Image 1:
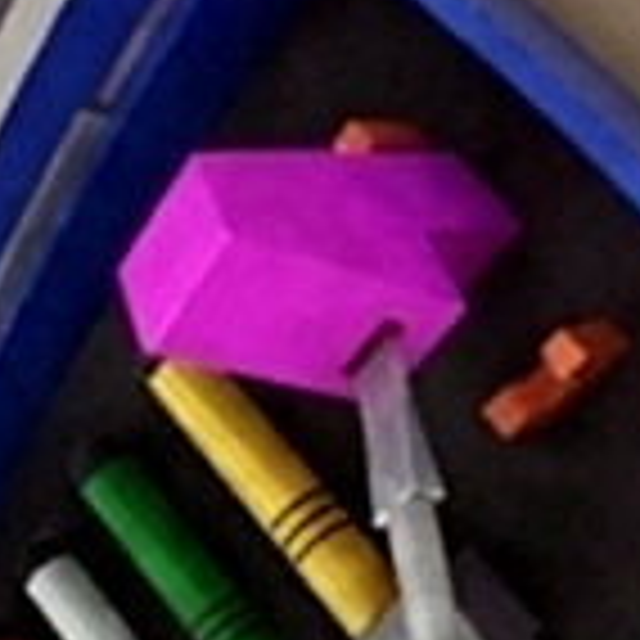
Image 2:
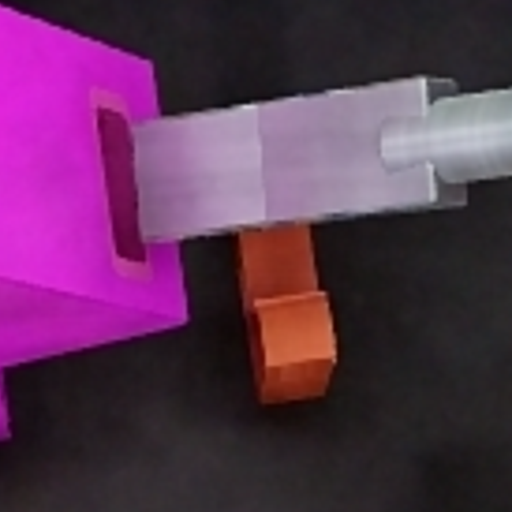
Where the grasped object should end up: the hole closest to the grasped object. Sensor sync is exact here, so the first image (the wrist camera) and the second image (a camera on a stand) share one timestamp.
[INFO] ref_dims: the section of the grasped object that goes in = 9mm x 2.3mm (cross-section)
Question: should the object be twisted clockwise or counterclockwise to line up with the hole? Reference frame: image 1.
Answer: clockwise
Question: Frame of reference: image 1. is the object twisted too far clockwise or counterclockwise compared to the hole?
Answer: counterclockwise
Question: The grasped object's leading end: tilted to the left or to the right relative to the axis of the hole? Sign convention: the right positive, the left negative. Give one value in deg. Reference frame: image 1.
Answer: 10
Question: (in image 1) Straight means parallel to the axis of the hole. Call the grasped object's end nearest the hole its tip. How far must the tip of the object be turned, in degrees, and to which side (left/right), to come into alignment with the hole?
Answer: 10 degrees, left
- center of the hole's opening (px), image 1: (374, 349)
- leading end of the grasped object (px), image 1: (375, 358)
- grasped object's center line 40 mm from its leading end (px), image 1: (429, 607)
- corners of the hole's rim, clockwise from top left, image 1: (385, 316), (412, 324), (364, 381), (337, 374)
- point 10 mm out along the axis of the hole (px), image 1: (398, 400)
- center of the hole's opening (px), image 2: (120, 184)
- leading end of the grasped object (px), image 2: (139, 183)
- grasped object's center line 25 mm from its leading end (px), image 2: (434, 142)
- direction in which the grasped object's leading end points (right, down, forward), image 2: [-0.89, 0.09, 0.44]
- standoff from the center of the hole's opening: 1.6 mm
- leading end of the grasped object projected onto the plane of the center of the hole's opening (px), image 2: (119, 187)
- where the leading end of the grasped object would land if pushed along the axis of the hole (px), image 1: (371, 350)
